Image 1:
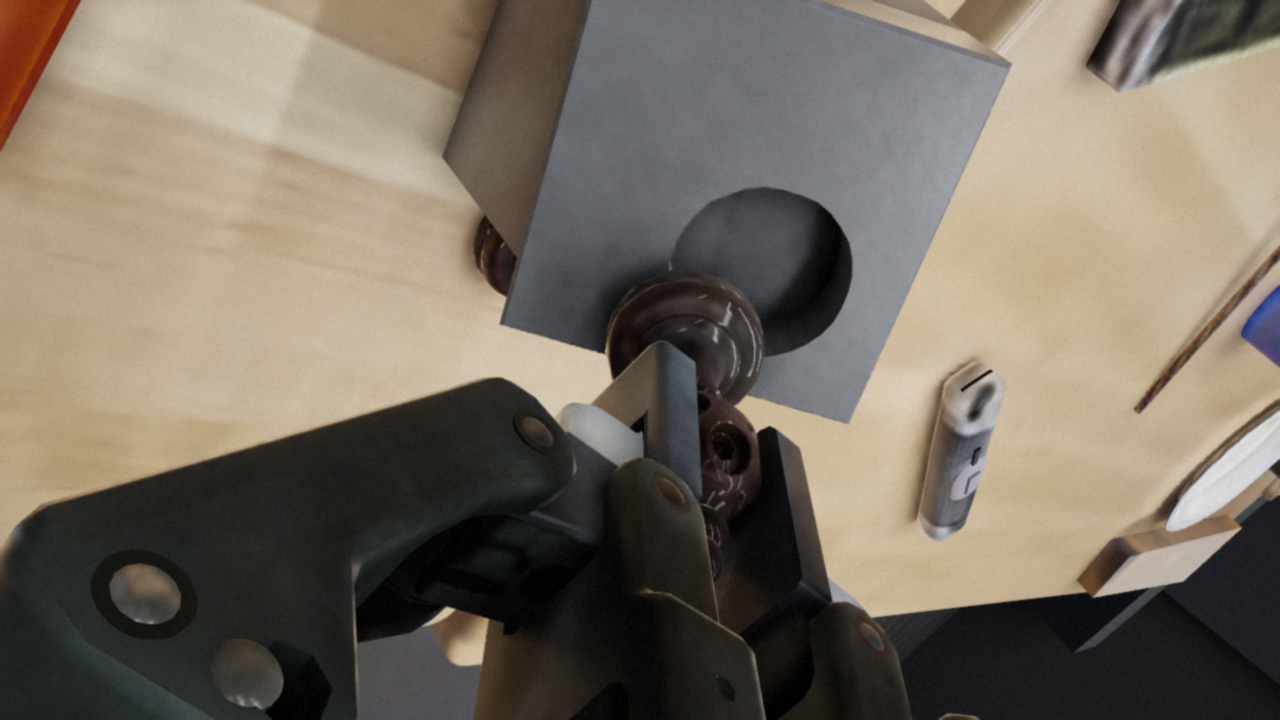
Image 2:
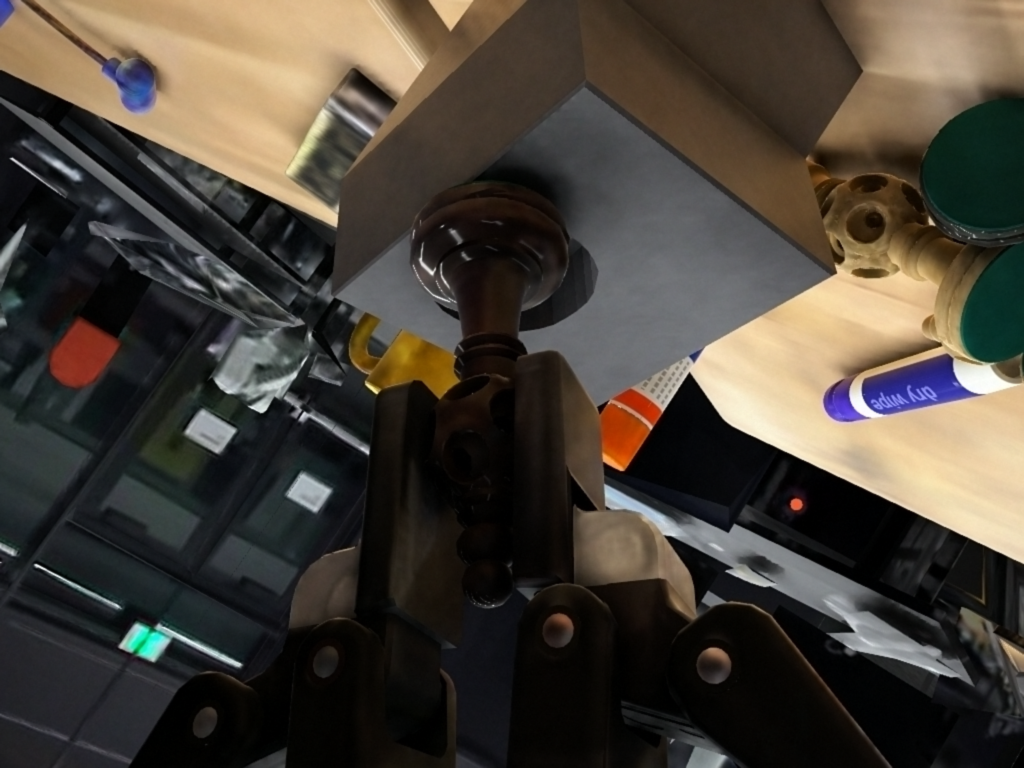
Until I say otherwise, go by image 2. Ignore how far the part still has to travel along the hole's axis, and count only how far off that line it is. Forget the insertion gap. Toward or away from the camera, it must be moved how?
Away from the camera
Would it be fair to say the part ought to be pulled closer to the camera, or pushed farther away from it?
pushed
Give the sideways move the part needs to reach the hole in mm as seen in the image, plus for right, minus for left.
+4.1 mm
